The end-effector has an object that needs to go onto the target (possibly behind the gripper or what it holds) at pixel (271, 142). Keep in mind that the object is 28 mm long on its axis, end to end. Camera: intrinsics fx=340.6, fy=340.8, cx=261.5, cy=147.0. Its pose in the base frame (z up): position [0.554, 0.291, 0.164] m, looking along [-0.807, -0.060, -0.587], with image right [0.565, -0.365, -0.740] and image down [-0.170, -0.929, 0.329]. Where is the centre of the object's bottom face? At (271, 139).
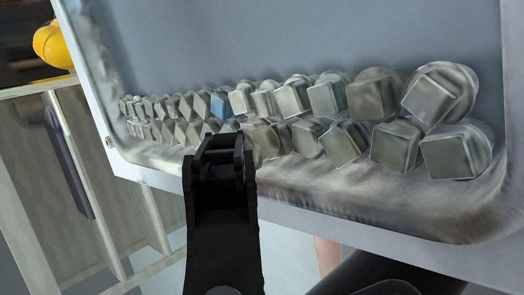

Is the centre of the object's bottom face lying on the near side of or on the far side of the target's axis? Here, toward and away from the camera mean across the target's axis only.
near side
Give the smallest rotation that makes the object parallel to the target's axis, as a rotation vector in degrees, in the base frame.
[-1, 10, 0]
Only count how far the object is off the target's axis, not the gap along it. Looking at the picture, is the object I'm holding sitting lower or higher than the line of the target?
higher
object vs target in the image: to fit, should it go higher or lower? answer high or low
low
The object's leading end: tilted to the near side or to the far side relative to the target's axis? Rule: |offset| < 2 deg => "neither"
near side
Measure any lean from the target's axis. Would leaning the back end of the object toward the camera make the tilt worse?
No
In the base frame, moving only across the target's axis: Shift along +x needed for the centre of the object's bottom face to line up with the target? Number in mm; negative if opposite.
-3.3
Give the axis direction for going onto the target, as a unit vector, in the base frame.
[0.00, 0.00, -1.00]
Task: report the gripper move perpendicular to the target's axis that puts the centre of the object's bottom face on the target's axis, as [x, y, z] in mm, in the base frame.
[-3.3, -2.7, 0.0]
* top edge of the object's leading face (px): (264, 124)
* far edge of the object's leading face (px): (264, 141)
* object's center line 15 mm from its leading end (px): (251, 147)
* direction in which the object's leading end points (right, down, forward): [0.82, -0.37, 0.44]
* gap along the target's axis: 1.9 mm
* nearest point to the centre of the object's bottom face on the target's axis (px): (269, 143)
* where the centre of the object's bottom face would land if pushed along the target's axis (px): (273, 138)
